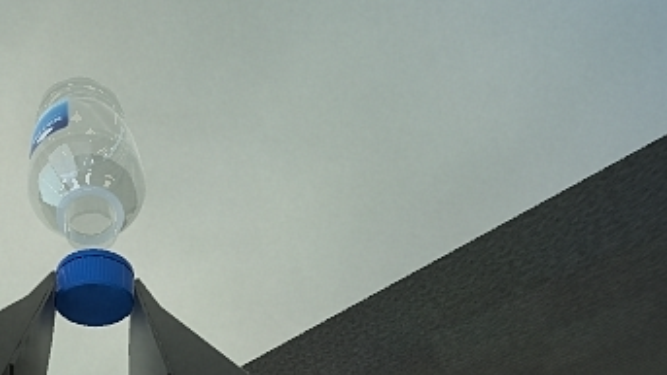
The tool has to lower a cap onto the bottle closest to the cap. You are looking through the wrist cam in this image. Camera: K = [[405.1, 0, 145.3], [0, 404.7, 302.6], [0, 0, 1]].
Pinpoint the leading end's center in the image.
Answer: [95, 274]

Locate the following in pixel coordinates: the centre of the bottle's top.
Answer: [92, 232]

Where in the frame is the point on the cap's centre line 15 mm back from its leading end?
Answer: [94, 306]

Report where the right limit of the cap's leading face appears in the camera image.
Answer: [134, 274]

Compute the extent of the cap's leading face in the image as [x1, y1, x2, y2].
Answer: [56, 248, 134, 297]

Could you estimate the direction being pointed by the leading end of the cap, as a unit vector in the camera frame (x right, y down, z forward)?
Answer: [-0.05, -0.82, 0.58]

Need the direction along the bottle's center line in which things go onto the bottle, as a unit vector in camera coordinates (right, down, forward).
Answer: [-0.15, -0.69, 0.71]

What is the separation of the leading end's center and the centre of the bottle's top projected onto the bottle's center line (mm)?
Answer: 32 mm

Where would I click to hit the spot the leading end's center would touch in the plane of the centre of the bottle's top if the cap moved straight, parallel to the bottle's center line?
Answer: [91, 228]

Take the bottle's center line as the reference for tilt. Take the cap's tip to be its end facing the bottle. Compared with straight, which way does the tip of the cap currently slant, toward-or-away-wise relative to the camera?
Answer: Toward the camera

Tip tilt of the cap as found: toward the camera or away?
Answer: As found, the tip is tilted 10° toward the camera.

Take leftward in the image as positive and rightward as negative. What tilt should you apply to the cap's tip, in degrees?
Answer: 5°

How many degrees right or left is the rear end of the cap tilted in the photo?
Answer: 5° left.

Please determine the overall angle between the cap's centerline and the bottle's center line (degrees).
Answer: 12°
